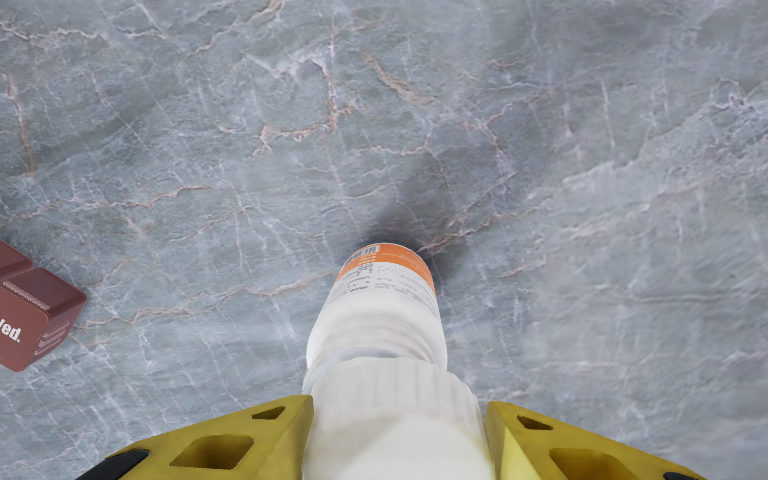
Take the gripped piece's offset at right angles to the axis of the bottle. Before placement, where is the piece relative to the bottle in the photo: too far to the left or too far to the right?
It's too far to the right.

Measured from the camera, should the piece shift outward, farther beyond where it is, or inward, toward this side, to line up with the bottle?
Inward

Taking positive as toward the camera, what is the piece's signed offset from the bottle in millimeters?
-1.9 mm

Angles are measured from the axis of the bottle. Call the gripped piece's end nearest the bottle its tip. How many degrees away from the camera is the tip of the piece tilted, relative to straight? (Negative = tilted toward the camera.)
-4°

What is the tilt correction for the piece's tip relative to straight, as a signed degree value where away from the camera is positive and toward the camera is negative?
+4°
